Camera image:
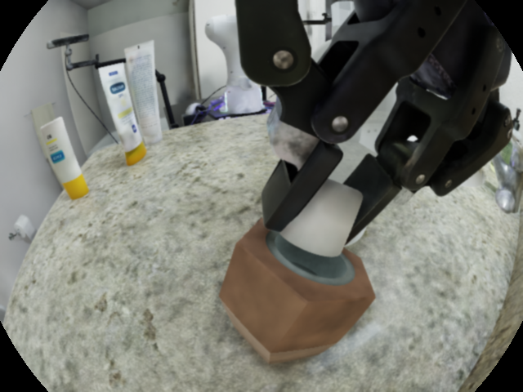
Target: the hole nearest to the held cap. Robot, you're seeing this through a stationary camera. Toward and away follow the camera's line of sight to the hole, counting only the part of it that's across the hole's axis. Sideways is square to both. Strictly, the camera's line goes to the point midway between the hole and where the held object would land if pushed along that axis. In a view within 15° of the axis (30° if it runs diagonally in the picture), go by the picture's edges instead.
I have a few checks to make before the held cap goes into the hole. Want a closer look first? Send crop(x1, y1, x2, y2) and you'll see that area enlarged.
crop(210, 180, 370, 340)
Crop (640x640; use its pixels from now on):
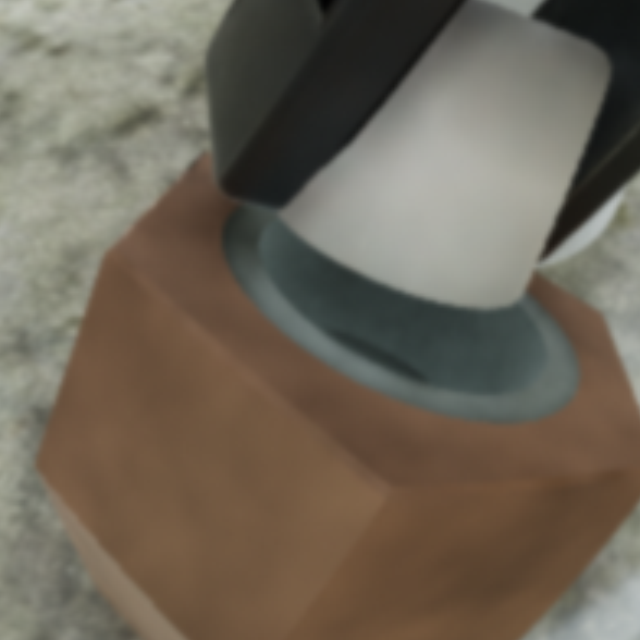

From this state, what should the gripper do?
Tilt the held cap's rear end 2° right and 4° toward the camera, pivoting on its leading end. Move the held cap 3 mm right and 4 mm toward the camera. Then guide it straight in.

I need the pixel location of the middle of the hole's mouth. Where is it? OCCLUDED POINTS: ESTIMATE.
(408, 293)

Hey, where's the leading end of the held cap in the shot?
(397, 241)

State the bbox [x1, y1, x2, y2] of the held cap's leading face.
[269, 183, 520, 310]

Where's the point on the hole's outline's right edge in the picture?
(547, 358)

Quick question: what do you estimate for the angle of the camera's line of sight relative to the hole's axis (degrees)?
66°

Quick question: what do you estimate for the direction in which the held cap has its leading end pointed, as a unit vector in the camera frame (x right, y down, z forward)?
[-0.32, 0.93, 0.17]

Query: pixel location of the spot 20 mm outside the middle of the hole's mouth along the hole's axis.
(499, 99)

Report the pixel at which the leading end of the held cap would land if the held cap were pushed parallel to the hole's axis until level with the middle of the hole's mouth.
(386, 265)
